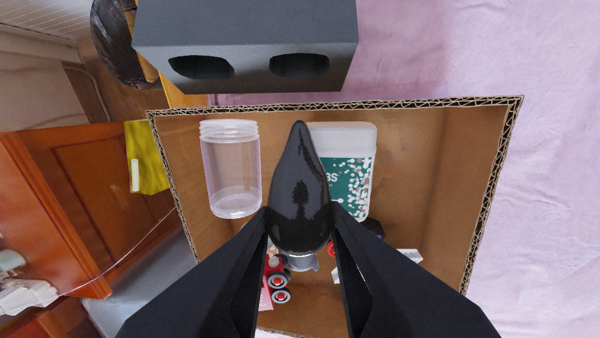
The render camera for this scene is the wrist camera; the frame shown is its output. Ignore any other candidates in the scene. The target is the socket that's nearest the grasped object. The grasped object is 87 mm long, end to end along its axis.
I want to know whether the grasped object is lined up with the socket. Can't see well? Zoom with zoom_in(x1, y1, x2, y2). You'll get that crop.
zoom_in(150, 10, 450, 310)
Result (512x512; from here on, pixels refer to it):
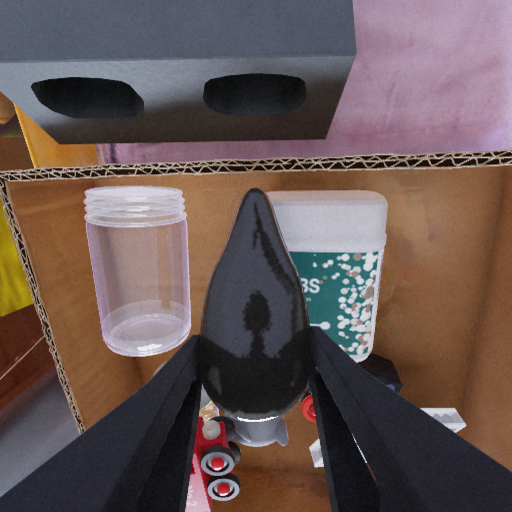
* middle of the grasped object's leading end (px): (255, 188)
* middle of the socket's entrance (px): (254, 96)
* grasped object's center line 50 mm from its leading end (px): (255, 319)
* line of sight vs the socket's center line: 51°
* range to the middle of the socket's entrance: 14.2 cm
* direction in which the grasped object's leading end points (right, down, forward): [0.00, -1.00, 0.09]
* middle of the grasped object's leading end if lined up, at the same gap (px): (256, 184)
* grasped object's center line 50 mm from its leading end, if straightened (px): (257, 319)
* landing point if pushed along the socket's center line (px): (254, 102)
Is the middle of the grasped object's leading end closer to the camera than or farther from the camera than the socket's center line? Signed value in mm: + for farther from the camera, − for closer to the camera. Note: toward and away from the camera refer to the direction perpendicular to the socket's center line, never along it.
3.6
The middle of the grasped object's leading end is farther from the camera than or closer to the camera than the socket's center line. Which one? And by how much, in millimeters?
farther, 3.6 mm
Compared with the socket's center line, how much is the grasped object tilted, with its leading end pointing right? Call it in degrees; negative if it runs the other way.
1
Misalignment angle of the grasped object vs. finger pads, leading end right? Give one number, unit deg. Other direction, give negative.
1
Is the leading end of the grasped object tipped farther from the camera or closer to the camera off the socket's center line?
closer
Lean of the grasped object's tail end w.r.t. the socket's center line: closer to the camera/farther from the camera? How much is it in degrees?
farther, 4°
